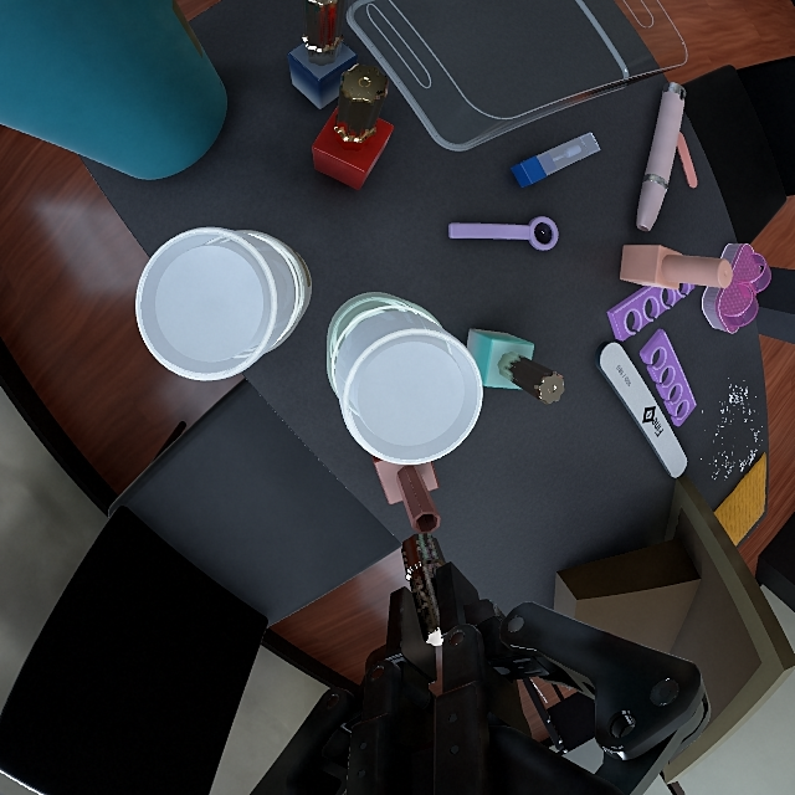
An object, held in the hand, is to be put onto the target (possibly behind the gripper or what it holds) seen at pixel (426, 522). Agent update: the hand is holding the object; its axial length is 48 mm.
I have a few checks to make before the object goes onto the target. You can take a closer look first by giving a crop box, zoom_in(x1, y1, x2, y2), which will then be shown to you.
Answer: zoom_in(340, 490, 480, 630)
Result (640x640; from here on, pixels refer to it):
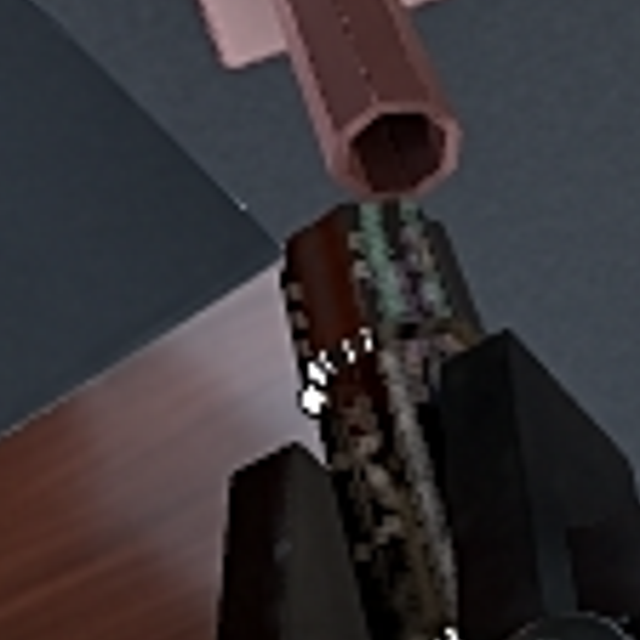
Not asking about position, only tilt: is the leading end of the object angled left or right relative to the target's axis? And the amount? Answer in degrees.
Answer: Right, 2°
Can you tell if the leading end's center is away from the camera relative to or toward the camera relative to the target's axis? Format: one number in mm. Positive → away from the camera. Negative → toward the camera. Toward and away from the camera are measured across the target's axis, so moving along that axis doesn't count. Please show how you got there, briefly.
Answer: Leading end at (362, 255), target at (396, 152)
Gap along the axis ≈ 5.4 mm
Pushed straight on, it lands at (351, 222)
Its miss has a component of 50.1 px away from the camera
Scale that way ≈ 7.64 px/mm
Offset = 50.1 / 7.64 = 6.6 mm
=> +6.6
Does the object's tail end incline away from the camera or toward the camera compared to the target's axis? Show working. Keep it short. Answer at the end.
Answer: Leading end at (362, 255)
30 mm back along its center line: (435, 501)
If it were straight, that would be at (437, 468)
The difference has a component of 33.4 px away from the camera
At about 7.37 px/mm, that's 33.4 / 7.37 = 4.5 mm
Its tail end leans asin(4.5 / 30) = 9° that way, so its leading end points toward the camera
=> Away
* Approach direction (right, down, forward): [-0.17, -0.31, 0.94]
